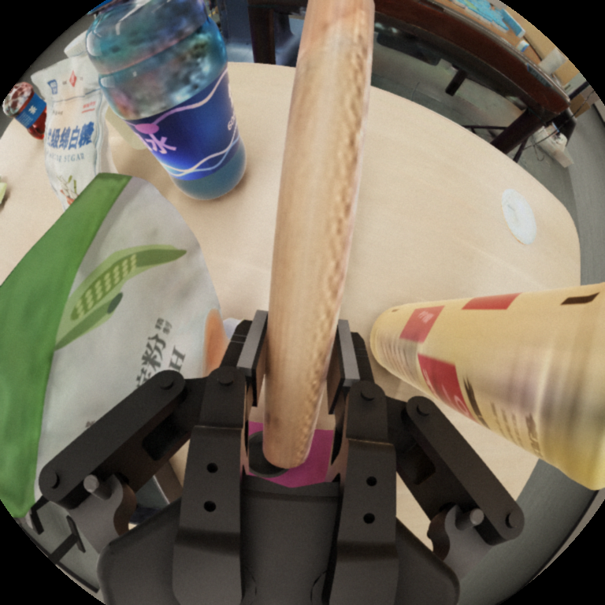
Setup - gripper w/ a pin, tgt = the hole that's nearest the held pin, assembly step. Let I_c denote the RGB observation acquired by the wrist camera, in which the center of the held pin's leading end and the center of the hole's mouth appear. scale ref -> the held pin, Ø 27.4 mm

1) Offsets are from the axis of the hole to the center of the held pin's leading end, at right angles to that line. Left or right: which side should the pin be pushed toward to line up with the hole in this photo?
left

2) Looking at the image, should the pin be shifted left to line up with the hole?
Yes

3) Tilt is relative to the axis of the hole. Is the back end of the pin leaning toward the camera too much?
No
